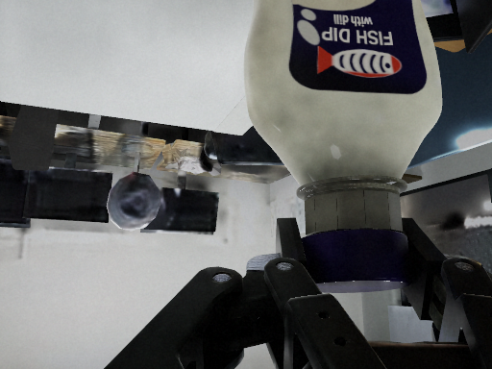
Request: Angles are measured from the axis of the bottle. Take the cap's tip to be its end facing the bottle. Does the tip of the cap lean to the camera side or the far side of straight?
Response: It leans to the far side, by 6°.
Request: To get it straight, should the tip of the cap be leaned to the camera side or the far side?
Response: Lean it 6° to the camera side.
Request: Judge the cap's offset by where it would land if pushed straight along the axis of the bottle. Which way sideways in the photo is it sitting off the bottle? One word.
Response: left
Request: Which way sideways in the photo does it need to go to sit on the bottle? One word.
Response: right
